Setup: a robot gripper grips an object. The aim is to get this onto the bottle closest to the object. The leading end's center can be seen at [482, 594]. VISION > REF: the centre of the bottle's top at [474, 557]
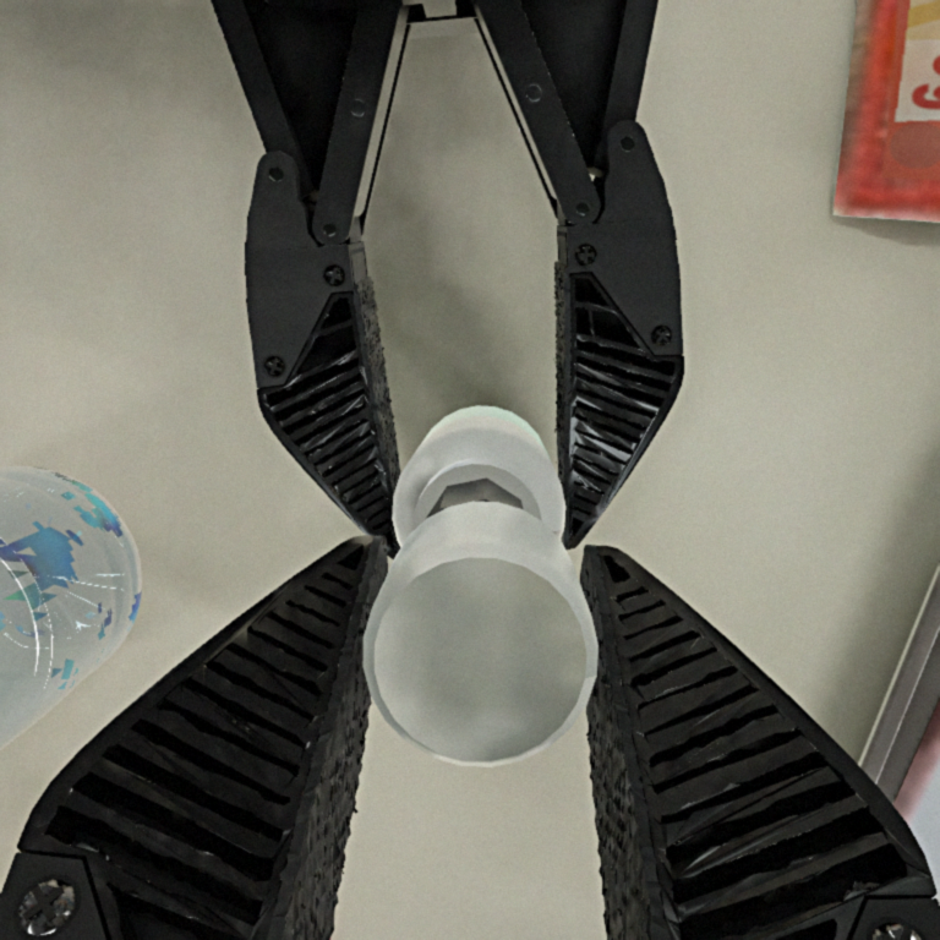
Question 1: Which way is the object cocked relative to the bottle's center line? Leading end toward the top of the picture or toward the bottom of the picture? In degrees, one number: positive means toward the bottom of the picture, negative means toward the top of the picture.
0

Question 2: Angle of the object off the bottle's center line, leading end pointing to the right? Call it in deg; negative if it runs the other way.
0

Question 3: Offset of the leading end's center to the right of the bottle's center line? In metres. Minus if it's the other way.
0.0020

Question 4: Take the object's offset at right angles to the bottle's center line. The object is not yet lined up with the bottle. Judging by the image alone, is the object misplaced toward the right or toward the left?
Toward the right

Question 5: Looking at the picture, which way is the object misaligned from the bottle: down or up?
Up

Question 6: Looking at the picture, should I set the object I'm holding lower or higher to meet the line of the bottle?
lower
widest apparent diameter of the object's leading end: 190 px
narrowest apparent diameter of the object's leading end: 183 px
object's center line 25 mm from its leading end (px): [480, 656]
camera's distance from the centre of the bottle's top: 15.8 cm
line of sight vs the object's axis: 16°
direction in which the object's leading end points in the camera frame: [0.03, -0.14, 0.99]

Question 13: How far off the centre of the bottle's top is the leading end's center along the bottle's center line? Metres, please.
Unclear when looking along the axis: probably 0.0200 to 0.0370 m. A side view would help.
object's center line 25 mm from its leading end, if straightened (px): [479, 657]
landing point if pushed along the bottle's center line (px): [485, 542]
